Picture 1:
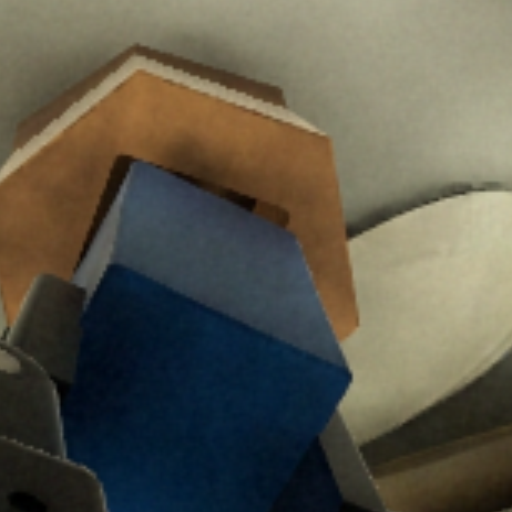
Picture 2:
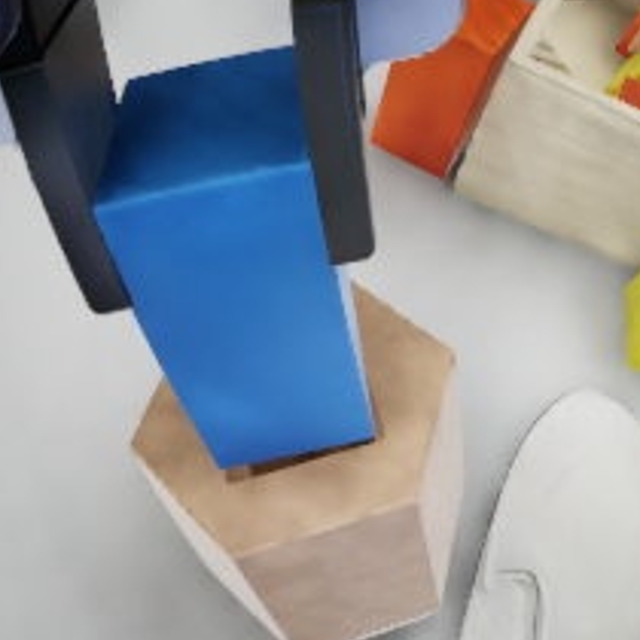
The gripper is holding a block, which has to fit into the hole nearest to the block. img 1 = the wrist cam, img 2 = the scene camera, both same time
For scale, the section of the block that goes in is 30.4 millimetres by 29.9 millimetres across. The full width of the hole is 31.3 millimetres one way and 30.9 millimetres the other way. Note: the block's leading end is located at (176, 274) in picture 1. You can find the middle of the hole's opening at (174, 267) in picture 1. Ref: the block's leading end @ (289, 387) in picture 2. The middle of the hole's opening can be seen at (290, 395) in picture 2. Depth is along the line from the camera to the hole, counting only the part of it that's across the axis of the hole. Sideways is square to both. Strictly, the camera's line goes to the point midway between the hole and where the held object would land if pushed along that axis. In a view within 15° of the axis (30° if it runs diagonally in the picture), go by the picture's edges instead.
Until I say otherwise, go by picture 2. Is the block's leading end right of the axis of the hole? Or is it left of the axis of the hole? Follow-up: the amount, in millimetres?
Right, 0.4 mm

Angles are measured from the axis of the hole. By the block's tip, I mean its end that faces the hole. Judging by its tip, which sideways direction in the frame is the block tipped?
Right

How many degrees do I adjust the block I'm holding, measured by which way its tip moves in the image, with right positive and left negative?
-2.5°

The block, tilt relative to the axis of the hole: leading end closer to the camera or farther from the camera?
Farther

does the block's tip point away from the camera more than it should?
yes

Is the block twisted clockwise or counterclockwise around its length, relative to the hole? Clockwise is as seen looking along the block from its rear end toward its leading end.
Clockwise

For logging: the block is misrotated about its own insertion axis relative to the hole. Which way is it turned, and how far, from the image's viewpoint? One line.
clockwise 6.8 degrees
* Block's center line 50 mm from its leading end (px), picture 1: (174, 393)
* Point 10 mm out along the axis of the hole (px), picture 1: (177, 283)
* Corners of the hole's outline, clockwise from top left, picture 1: (118, 149), (293, 211), (227, 377), (55, 320)
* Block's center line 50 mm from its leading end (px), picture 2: (220, 170)
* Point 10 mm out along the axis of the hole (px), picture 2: (279, 360)
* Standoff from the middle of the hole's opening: 2.6 mm
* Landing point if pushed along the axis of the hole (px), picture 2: (292, 396)
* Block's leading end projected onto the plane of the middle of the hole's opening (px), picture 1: (176, 270)

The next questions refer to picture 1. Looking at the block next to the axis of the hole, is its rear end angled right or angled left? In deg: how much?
Left, 3.2°

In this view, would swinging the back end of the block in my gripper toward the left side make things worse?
Yes
